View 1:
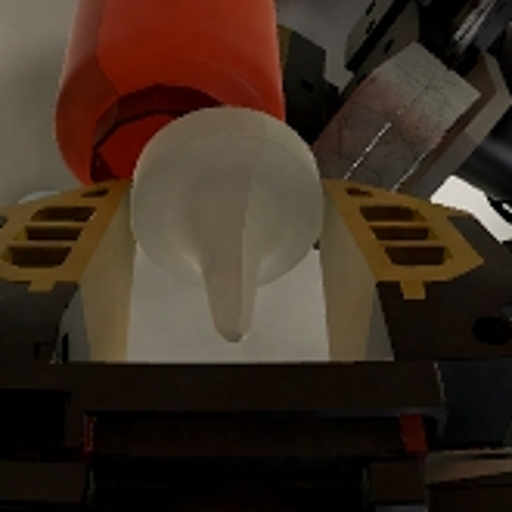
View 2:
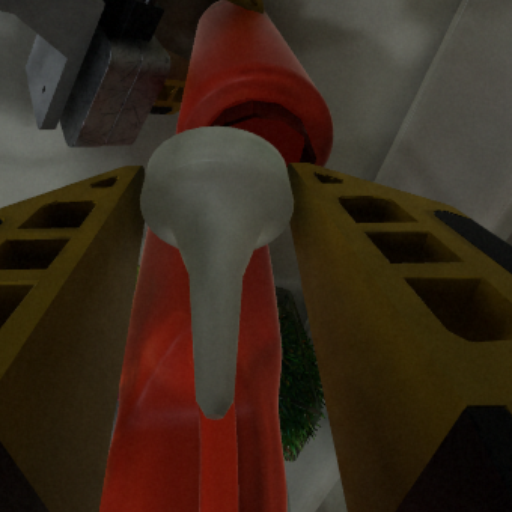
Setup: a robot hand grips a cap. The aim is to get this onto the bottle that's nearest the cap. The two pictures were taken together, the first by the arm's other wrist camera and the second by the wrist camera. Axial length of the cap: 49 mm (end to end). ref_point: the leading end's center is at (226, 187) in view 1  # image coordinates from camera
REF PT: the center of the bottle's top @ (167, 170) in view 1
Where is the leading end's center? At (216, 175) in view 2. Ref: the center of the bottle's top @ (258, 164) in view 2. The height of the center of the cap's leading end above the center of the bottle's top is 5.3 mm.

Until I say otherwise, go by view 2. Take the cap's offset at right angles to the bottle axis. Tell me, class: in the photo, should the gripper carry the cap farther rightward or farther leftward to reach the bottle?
It should carry it farther rightward.

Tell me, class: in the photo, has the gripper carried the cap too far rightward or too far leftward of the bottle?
It has carried it too far leftward.

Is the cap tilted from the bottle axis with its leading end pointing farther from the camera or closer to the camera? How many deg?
closer, 10.6 degrees

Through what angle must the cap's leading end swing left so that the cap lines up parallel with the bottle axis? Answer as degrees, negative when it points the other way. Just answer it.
2.0

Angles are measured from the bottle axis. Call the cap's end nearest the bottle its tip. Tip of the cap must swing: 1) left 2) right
1
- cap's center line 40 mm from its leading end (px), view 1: (232, 303)
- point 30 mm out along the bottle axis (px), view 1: (162, 271)
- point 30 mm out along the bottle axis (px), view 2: (275, 249)
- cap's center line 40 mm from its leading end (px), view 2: (215, 345)
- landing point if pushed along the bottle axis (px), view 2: (216, 164)
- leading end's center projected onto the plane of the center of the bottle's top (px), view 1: (225, 170)
